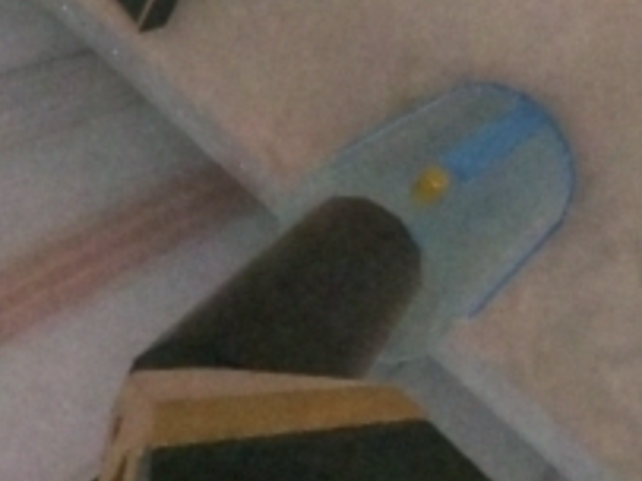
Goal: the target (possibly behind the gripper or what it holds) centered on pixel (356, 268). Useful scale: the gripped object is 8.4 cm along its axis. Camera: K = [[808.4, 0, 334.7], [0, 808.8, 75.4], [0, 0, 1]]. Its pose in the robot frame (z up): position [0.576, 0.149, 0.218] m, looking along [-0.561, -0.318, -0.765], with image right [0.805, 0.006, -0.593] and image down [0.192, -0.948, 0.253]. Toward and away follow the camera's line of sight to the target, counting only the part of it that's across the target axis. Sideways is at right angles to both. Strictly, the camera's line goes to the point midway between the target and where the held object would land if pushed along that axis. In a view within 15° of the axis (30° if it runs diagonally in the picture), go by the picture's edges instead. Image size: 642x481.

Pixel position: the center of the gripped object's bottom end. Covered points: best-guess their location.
[356, 261]
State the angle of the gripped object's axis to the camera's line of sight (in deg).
32.0°
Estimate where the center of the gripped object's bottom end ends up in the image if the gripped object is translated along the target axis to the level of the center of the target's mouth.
[368, 251]
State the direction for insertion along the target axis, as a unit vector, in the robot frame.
[0.00, 0.00, -1.00]
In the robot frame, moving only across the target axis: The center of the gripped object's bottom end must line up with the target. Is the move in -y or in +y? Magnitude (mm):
-y, 5.8 mm
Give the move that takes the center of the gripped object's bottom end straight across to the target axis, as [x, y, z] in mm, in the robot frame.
[-3.7, -5.8, 0.0]
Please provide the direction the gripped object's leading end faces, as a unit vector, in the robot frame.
[-0.24, -0.10, -0.96]
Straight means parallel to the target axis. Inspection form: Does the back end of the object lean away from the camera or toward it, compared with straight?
The back end leans 13.9° toward the camera.
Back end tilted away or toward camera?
toward
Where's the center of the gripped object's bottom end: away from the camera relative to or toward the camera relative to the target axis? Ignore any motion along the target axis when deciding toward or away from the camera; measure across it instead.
toward
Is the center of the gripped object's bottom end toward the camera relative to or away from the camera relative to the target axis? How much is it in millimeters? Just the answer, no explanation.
toward, 6.7 mm
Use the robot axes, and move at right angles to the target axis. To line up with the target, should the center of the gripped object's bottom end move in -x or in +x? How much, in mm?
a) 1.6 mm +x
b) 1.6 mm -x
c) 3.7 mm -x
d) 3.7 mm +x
c
